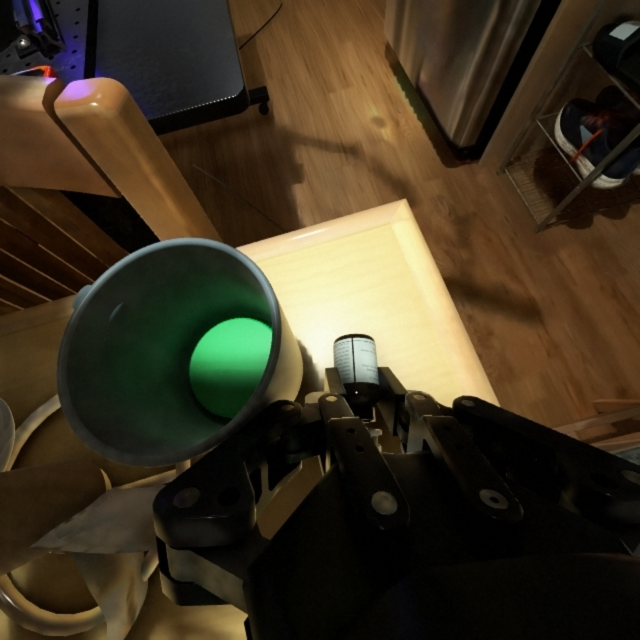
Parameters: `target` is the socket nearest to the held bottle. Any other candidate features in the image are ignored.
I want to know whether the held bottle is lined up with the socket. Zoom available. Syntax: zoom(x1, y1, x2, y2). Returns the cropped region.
zoom(290, 300, 450, 460)
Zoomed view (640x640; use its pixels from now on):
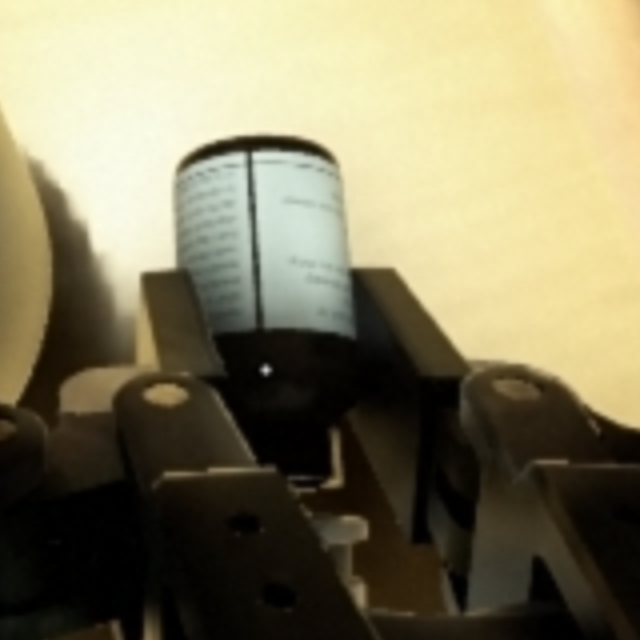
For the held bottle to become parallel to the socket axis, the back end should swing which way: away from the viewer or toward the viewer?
toward
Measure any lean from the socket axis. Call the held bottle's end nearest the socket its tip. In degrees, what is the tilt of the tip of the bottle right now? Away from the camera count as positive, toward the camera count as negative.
-8°
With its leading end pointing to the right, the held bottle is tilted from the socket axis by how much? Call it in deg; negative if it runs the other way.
2
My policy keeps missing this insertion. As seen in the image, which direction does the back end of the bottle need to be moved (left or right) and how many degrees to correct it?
Right, 2 degrees
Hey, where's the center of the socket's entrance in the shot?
(277, 517)
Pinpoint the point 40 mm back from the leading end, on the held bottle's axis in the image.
(257, 207)
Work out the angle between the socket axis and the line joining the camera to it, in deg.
87°
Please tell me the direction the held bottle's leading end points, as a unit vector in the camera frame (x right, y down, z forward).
[0.01, 0.90, -0.44]
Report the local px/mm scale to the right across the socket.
7.2
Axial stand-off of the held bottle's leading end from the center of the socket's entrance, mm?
4.5 mm
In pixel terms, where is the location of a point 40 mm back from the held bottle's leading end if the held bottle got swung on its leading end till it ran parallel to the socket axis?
(267, 196)
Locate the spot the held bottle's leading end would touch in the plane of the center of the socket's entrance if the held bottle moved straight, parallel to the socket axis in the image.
(277, 519)
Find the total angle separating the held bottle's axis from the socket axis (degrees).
8°
